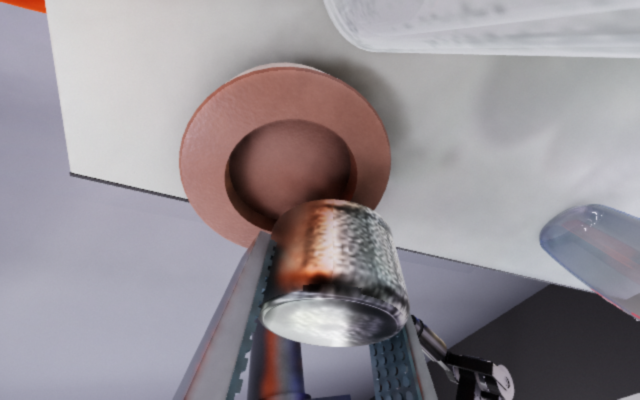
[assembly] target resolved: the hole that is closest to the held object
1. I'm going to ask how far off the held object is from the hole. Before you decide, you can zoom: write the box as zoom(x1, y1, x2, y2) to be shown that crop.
zoom(90, 60, 430, 400)
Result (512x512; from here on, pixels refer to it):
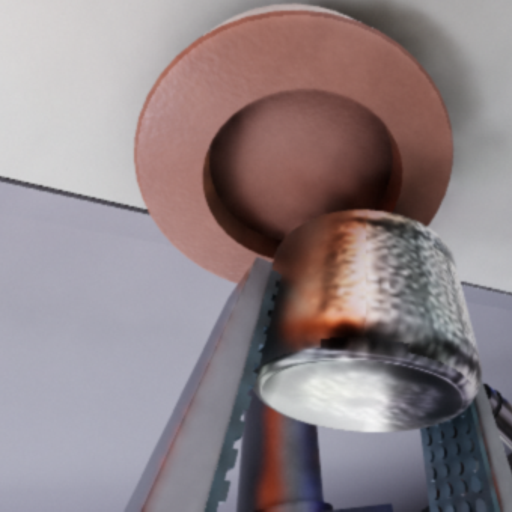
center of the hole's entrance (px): [308, 190]
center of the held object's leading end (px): [363, 275]
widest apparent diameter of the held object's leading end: 181 px
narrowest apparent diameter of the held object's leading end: 113 px
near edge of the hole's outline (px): [280, 91]
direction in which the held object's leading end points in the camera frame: [0.06, -0.66, 0.75]
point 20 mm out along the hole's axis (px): [313, 227]
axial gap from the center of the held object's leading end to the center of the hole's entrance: 13 mm
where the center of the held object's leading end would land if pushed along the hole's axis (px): [355, 250]

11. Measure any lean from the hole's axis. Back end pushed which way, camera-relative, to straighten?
Toward the camera.

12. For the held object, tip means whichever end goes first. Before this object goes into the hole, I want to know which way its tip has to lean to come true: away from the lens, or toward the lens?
Away from the lens

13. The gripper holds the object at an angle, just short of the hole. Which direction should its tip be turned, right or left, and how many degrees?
Left, 14 degrees

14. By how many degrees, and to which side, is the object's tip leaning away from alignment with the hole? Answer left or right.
14 degrees, right

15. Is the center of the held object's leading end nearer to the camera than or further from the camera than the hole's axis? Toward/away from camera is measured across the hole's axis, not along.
further

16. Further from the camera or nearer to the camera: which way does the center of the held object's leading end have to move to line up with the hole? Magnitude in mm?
nearer, 32 mm
